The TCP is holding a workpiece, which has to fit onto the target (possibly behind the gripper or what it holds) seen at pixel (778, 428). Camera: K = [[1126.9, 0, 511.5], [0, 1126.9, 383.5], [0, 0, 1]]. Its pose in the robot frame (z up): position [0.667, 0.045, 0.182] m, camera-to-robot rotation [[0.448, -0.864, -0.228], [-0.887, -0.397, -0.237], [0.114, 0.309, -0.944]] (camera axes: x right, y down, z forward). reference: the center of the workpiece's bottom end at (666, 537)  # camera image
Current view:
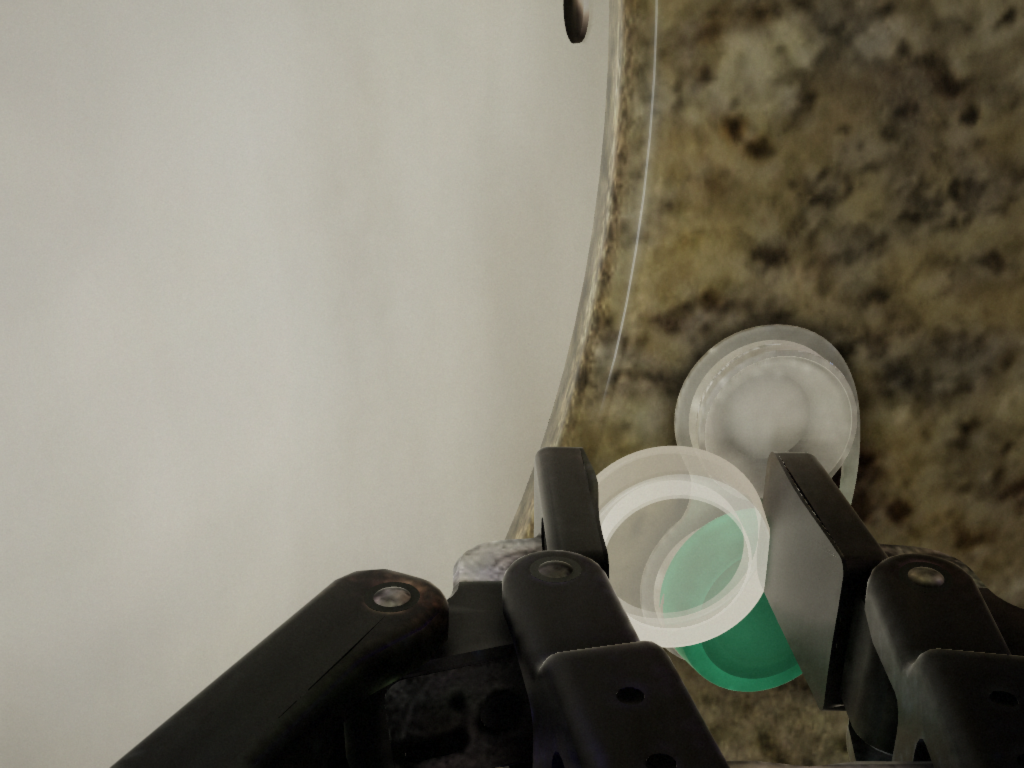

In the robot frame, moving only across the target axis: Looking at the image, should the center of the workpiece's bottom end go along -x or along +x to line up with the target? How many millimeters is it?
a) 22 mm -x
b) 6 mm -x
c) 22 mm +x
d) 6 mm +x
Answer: c

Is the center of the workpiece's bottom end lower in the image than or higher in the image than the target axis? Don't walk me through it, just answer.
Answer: Lower

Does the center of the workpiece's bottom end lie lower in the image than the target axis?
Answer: Yes

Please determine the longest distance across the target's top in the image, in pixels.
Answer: 166 px

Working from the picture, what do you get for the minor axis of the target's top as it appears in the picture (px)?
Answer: 146 px

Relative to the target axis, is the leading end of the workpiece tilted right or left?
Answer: Right

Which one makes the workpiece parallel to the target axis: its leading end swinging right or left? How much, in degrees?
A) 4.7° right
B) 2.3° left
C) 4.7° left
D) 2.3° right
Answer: C

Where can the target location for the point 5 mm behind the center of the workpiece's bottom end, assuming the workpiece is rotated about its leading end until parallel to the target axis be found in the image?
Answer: (674, 551)

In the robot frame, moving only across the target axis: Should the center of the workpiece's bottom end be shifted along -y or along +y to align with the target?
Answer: -y

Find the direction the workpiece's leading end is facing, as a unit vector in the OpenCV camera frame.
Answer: [-0.03, -0.34, 0.94]

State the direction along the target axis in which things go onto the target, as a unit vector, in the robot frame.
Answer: [0.00, 0.00, -1.00]

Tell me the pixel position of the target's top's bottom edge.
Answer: (772, 505)

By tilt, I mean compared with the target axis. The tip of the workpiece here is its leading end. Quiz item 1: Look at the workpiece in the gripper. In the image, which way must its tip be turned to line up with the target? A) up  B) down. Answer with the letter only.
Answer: B

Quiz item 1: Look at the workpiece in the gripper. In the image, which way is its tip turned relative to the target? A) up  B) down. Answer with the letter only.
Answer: A

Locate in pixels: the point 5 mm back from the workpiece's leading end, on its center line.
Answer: (671, 552)

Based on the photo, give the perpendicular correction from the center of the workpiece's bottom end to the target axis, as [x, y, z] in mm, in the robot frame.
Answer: [21.9, -11.8, 0.0]

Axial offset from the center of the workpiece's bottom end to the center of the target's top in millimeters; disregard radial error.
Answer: 9 mm

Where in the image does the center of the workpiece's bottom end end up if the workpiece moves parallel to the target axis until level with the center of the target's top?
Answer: (653, 514)

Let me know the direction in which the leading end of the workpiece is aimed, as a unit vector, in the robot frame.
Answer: [0.06, -0.06, -1.00]
